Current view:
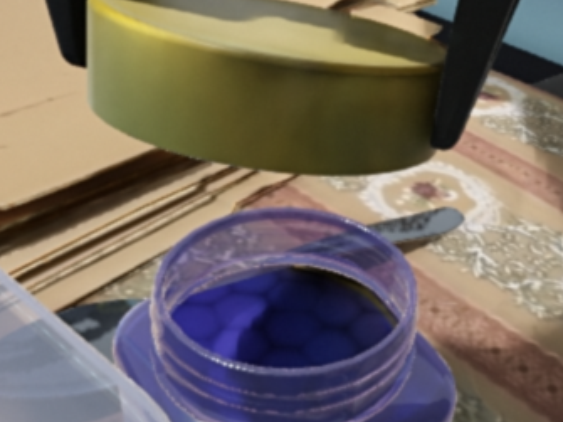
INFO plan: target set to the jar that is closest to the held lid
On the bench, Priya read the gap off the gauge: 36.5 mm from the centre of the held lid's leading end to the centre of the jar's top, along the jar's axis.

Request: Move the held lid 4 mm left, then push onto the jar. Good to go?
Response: No. That move goes the wrong way. Tilt the held lid's rear end 4 degrees left and 12 degrees closer to the camera, pivoting on its lower end. Move the held lid 4 mm right. Then guide it straight on.
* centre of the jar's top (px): (291, 278)
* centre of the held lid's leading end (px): (274, 114)
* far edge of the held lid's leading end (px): (275, 76)
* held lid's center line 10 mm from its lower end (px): (280, 55)
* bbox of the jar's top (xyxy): [153, 206, 416, 375]
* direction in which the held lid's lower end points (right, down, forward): [-0.20, 0.90, 0.39]
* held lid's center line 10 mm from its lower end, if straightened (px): (275, 58)
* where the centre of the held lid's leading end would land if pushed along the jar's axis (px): (270, 278)
